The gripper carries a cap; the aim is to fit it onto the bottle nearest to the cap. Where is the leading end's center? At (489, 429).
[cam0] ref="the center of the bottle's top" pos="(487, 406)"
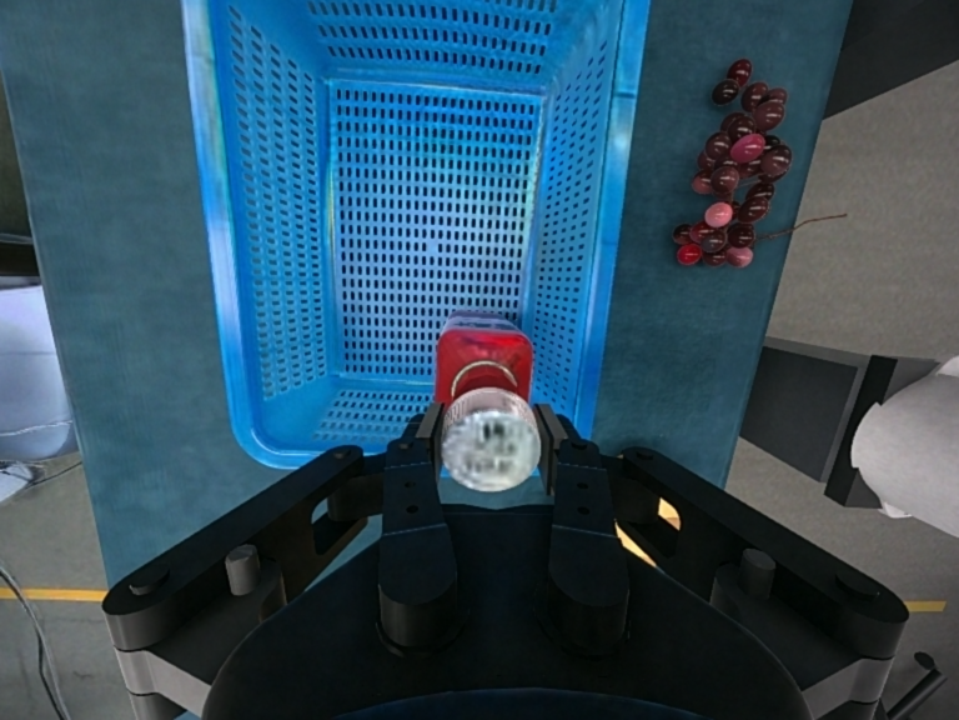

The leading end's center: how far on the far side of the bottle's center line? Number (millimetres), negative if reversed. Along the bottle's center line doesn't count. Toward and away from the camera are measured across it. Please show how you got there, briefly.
Leading end at (489, 429), bottle at (487, 406)
Gap along the axis ≈ 18.4 mm
Pushed straight on, it lands at (486, 413)
Its miss has a component of 6.7 px away from the camera
Scale that way ≈ 1.95 px/mm
Offset = 6.7 / 1.95 = 3.4 mm
Answer: 3.4

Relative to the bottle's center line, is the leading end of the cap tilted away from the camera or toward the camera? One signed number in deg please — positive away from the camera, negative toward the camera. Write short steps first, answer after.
If it were straight, the cap would be seen about 25° from end-on
It's seen about 34° from end-on
Its tail end leans 34 - 25 = 9° away from the camera, so its leading end points toward the camera
Answer: -9
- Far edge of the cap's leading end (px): (495, 466)
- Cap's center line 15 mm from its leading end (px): (490, 451)
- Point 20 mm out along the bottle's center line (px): (489, 423)
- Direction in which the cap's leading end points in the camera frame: [0.00, -0.38, 0.93]
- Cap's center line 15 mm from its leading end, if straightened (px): (492, 445)
